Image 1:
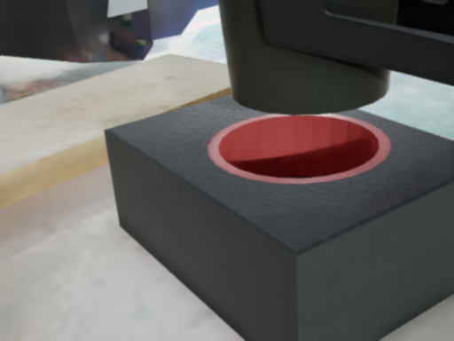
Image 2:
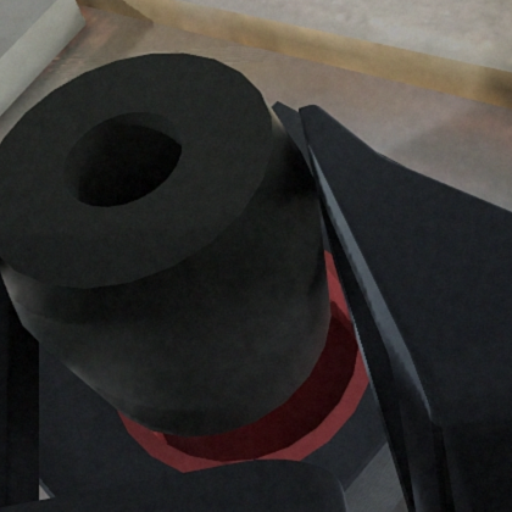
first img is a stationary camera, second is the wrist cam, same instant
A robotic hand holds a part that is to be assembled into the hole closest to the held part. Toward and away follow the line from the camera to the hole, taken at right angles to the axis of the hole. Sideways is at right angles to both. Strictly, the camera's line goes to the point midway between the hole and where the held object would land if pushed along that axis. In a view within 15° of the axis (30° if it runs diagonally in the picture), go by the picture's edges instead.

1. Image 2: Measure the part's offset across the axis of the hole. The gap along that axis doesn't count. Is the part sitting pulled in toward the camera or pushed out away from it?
Pulled in toward the camera, 2.9 mm.

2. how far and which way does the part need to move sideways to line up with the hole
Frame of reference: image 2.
3.1 mm right
